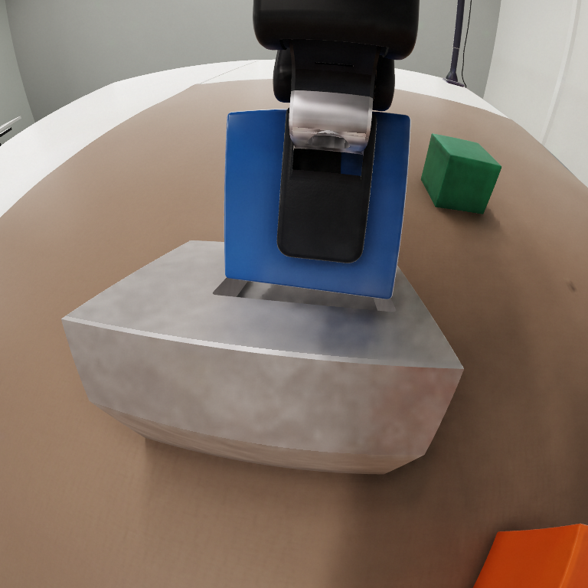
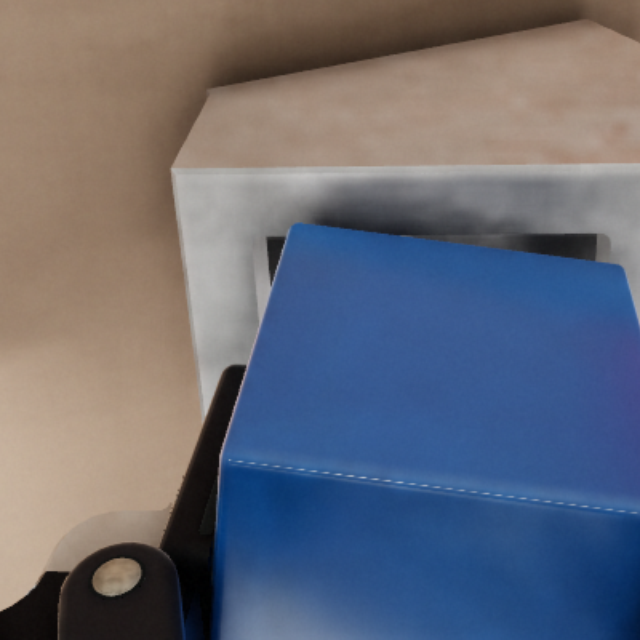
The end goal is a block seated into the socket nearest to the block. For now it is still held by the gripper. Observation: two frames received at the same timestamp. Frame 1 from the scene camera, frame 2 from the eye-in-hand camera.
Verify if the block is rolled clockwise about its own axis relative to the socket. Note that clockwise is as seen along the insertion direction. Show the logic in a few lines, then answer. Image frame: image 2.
Across its leading end, its midline runs from (278, 355) to (593, 396)
Matched to the socket, that would run from (278, 373) to (596, 377)
So it's rolled about 8° clockwise
Answer: yes

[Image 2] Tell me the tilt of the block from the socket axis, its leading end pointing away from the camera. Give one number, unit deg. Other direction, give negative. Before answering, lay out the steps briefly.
If it were straight, the block would be seen about 37° from end-on
It's seen about 38° from end-on
Its rear end leans 38 - 37 = 1° further from the camera, so its leading end points nearer to the camera
Answer: -1

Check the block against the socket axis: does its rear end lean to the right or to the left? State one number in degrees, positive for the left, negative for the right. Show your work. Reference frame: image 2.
Leading end at (436, 375)
30 mm back along its center line: (431, 523)
If it were straight, that would be at (437, 521)
The difference has a component of 6.5 px to the left
At about 7.82 px/mm, that's 6.5 / 7.82 = 0.8 mm
Its rear end leans asin(0.8 / 30) = 2° that way, so its leading end points to the right
Answer: 2

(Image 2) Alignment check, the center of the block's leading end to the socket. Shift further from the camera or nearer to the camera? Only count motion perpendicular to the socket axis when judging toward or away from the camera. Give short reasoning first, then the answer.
Image 2: leading end at (436, 375), socket at (432, 382)
Image 1: leading end at (318, 267), socket at (308, 272)
Let g be the gap along the axis, d the offset away from image 2's camera, and s the offset to the right in image 2
s ≈ 0.6 mm
In image 2 it looks -1.0 mm out along the axis: 0.61 g + 0.8 d = -1.0
In image 1 it looks 2.3 mm out along the axis: 0.95 g + 0.01 d - 0.32 s = 2.3
Solving: g = 2.7 mm, d = -3.3 mm
Answer: further

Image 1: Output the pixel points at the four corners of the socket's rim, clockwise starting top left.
(253, 249), (372, 259), (397, 312), (210, 294)

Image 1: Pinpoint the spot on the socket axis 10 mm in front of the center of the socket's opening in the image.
(310, 245)

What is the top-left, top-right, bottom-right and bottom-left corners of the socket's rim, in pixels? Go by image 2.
(251, 236), (611, 233), (593, 512), (277, 512)

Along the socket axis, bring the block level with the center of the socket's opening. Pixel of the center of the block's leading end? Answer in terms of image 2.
(436, 365)

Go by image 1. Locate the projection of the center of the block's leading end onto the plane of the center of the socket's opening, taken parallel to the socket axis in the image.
(317, 274)

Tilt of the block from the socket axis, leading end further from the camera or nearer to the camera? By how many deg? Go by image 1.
nearer, 2 degrees

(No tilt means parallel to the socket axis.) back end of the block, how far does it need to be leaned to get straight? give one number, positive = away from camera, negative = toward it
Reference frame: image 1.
-2°
